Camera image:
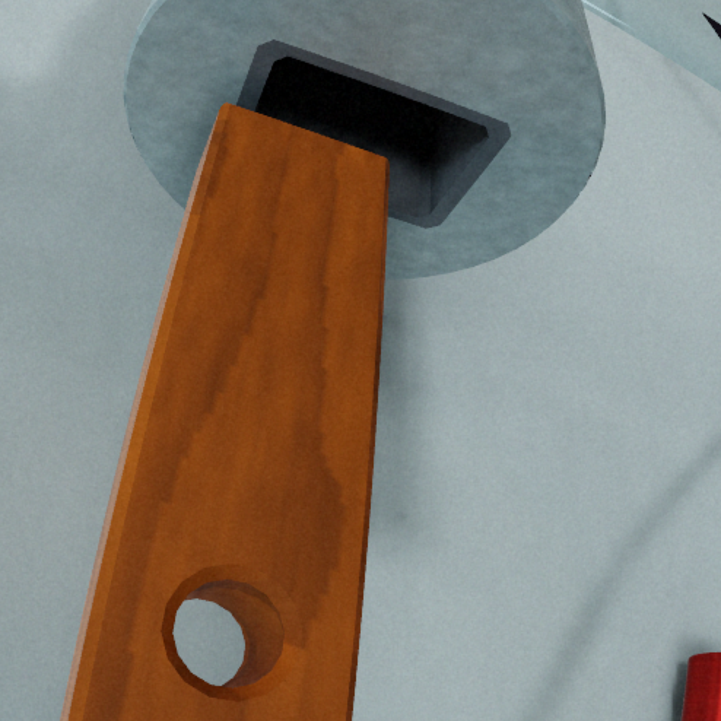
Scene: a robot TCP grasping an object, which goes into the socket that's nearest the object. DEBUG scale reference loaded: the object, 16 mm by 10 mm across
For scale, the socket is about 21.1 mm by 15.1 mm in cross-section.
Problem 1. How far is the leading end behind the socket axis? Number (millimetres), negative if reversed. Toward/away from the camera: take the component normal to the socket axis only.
0.0

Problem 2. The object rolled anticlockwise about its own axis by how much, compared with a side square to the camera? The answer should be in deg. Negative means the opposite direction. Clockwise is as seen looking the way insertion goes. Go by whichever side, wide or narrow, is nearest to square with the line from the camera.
-13

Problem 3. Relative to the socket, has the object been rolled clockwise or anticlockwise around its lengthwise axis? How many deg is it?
Clockwise, 2°

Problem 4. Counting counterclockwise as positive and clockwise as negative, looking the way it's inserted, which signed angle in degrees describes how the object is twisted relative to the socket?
-2°

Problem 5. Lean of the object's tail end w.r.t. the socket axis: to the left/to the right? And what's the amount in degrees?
Right, 1°

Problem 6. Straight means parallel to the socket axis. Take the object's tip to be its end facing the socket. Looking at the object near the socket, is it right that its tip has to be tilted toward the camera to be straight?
Yes

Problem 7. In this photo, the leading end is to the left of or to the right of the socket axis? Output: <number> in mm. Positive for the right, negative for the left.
-6.0

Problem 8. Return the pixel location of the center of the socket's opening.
(359, 144)

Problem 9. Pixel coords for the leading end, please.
(291, 162)

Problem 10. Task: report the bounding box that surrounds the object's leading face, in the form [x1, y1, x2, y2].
[196, 95, 393, 220]

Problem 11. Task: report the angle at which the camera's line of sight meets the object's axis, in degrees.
45°

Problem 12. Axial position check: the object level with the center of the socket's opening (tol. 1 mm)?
No

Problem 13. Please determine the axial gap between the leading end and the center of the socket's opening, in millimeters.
3.6 mm

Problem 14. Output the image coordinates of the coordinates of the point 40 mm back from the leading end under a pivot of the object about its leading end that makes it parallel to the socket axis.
(204, 612)

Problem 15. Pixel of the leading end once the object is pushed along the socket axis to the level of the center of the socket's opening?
(297, 134)
